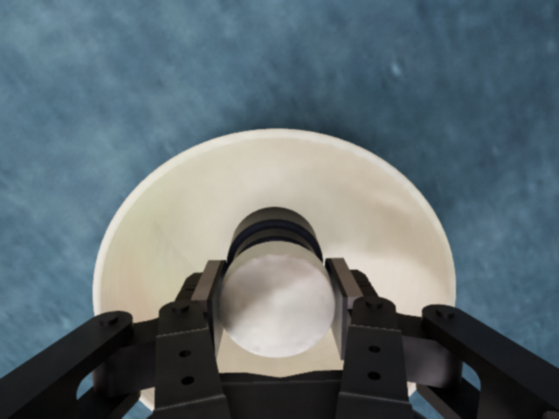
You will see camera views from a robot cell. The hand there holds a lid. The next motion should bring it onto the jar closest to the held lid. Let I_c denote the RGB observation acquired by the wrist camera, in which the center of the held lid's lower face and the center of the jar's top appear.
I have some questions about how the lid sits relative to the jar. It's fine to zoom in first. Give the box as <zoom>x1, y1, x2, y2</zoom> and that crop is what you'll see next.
<zoom>190, 190, 360, 360</zoom>
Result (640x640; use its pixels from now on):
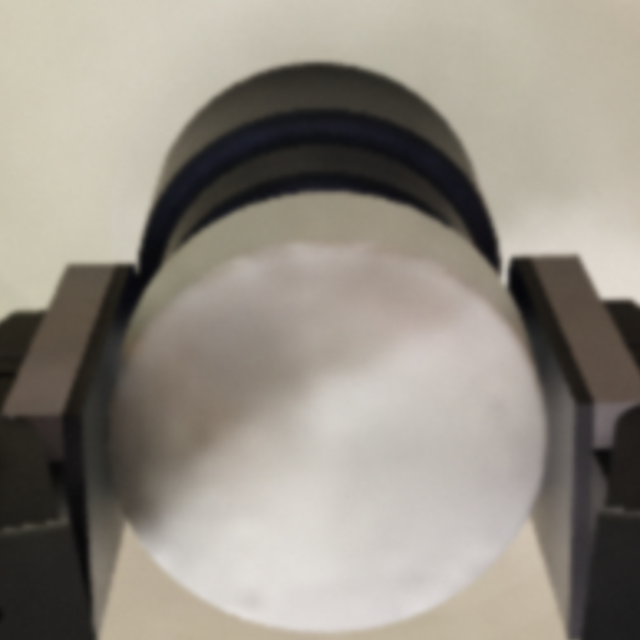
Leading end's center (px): (326, 380)
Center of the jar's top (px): (322, 338)
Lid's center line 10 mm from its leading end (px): (328, 433)
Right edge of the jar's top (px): (490, 329)
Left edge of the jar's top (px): (153, 346)
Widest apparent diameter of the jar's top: 335 px
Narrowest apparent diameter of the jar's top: 297 px
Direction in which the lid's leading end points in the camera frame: [-0.03, -0.29, 0.96]
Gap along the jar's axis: 5.6 mm
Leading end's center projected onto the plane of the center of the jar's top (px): (325, 352)
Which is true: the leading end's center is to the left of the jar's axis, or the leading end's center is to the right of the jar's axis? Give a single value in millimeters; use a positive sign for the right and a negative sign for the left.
+0.2
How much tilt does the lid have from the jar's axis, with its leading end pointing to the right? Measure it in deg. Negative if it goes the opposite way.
0
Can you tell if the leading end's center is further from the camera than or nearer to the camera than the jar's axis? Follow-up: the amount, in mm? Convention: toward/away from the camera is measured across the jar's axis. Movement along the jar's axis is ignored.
Further, 1.6 mm
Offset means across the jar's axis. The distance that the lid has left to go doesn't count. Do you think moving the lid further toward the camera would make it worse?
No
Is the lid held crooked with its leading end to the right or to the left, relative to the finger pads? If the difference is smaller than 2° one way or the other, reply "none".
none
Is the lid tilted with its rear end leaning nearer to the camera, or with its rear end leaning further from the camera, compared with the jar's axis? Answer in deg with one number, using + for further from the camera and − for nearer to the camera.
0
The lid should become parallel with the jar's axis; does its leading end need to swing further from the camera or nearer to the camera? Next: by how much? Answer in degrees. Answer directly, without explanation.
0°
